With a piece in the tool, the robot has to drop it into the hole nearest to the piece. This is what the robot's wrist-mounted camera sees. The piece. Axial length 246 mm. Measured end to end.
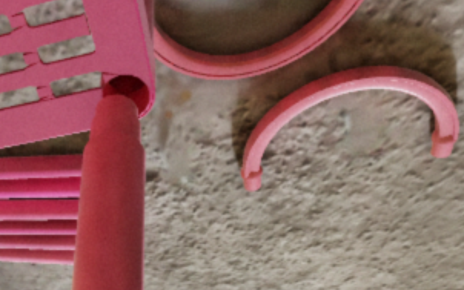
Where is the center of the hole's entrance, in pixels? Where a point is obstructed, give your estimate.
(126, 97)
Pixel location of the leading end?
(116, 112)
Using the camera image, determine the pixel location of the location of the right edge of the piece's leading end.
(138, 113)
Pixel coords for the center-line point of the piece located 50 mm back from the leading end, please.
(111, 206)
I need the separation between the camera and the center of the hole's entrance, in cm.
25.9 cm
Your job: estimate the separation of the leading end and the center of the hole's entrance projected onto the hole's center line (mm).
20.1 mm
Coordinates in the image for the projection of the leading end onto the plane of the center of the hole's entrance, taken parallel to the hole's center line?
(118, 86)
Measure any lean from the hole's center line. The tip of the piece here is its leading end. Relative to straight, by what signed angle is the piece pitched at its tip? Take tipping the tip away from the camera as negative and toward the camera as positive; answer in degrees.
+9°
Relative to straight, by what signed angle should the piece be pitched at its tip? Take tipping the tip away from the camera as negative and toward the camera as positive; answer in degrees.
-9°
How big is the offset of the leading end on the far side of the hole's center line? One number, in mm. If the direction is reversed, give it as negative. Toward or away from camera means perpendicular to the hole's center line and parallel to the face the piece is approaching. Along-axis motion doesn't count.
-4.9
